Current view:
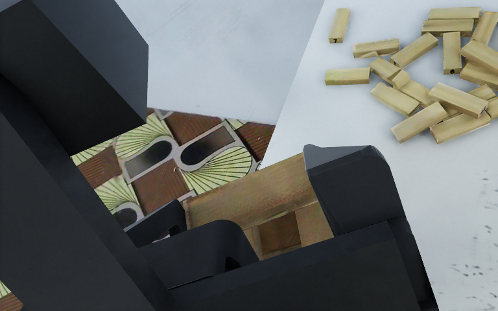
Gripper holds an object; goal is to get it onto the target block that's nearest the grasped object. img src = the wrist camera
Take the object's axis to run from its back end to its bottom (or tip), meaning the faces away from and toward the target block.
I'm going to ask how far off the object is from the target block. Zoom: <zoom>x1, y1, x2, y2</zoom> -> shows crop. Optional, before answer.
<zoom>130, 100, 340, 310</zoom>
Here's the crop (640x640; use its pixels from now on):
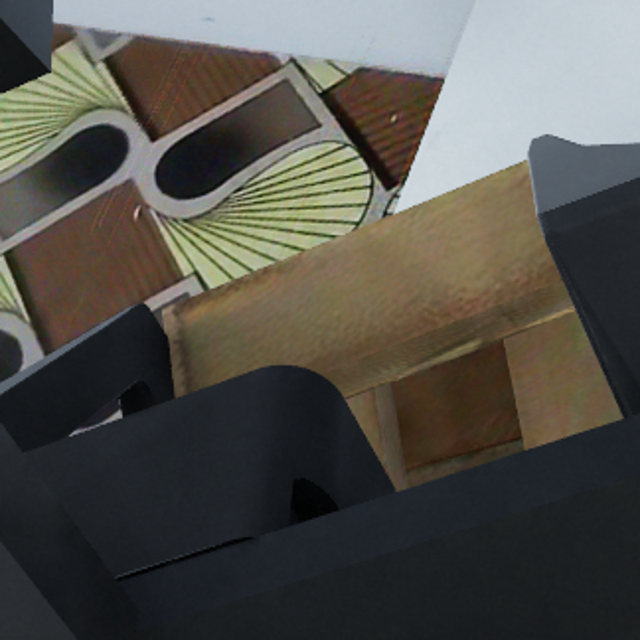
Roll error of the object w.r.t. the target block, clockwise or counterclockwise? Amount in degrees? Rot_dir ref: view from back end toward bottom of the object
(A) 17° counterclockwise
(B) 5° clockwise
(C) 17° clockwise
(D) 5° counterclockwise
D
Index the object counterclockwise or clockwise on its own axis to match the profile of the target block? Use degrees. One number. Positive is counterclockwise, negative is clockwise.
-5
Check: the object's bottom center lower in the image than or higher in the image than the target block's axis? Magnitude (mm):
2.1 mm lower
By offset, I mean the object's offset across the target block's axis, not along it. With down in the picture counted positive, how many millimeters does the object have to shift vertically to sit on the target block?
-2.1 mm
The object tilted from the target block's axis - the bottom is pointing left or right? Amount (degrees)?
0°
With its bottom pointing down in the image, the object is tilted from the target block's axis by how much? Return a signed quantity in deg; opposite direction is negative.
0
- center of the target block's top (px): (459, 396)
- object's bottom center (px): (387, 319)
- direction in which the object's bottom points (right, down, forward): [0.37, 0.47, 0.80]
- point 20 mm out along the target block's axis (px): (427, 362)
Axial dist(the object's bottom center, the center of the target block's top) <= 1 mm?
no
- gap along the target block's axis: 46.2 mm
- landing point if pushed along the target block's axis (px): (469, 406)
